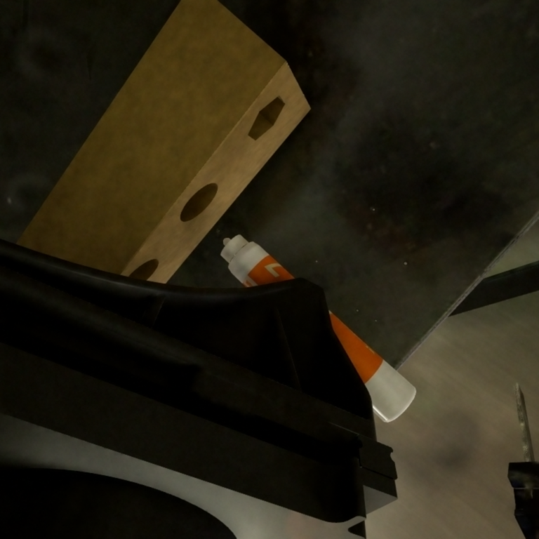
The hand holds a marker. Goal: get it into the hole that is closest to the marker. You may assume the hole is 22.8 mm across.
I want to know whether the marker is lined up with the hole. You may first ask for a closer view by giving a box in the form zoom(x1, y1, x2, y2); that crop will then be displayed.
zoom(160, 160, 300, 300)
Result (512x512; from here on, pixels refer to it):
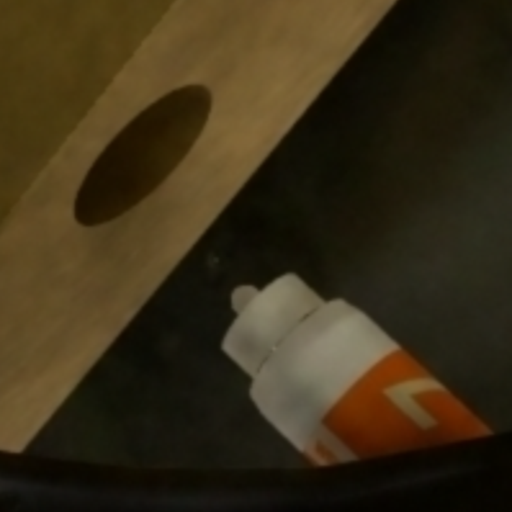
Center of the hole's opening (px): x=144, y=156
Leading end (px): x=235, y=290
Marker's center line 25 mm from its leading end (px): x=385, y=431
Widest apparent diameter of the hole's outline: 187 px
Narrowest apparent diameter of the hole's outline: 66 px
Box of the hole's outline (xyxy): [73, 83, 211, 226]
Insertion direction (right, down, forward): [-0.72, -0.69, 0.11]
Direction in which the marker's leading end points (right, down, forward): [-0.72, -0.68, 0.15]

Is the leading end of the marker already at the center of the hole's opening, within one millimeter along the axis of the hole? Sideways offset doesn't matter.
No
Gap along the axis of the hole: 19.7 mm
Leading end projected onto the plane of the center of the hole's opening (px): x=122, y=179

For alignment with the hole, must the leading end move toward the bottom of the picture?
No

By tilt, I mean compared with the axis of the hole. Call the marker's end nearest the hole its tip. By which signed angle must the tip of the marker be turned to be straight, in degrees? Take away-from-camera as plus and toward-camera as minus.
-2°

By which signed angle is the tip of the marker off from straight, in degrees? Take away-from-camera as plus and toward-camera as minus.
+2°
